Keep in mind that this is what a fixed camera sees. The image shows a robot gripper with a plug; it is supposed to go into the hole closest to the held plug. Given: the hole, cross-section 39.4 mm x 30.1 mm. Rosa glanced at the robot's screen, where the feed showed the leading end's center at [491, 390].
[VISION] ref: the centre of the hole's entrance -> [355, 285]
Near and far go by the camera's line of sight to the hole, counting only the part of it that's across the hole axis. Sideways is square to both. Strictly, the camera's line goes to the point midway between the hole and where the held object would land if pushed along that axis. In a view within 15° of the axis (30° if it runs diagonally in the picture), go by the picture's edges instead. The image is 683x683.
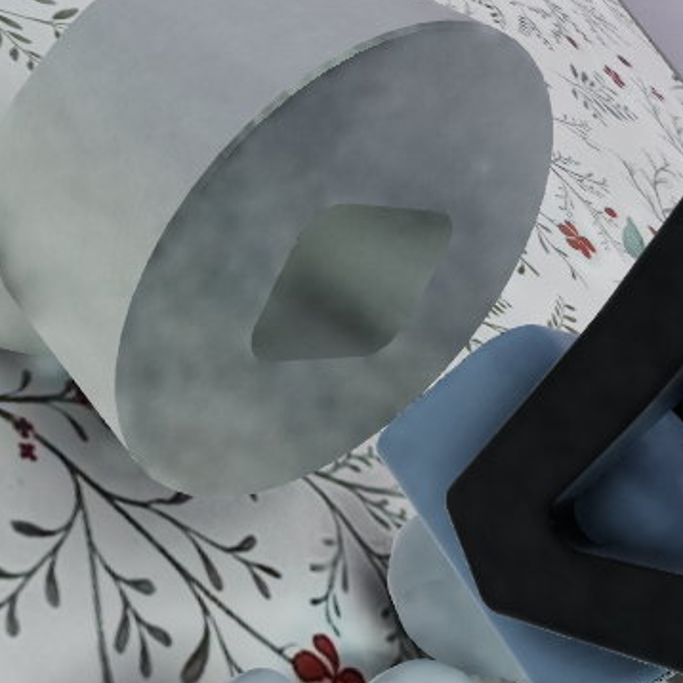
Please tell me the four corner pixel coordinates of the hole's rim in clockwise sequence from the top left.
[315, 200], [465, 214], [389, 355], [236, 363]
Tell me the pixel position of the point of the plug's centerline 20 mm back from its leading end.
[589, 514]
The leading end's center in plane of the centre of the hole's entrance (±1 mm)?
No
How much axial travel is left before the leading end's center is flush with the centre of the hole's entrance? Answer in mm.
28 mm
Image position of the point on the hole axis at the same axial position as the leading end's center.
[488, 392]
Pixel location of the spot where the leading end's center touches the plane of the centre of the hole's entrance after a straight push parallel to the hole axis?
[357, 284]
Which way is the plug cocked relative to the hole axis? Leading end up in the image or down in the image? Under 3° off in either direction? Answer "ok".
Up
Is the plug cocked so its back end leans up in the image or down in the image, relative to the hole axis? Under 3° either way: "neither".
Down
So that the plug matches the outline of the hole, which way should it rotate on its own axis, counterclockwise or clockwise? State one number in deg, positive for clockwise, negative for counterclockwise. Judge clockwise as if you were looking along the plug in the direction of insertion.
-10
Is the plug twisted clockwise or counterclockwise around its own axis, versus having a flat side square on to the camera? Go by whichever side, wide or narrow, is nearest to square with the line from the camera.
Counterclockwise
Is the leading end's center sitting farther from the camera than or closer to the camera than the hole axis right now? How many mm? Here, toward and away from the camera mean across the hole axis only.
0 mm
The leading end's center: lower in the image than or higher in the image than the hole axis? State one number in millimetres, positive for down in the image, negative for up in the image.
0
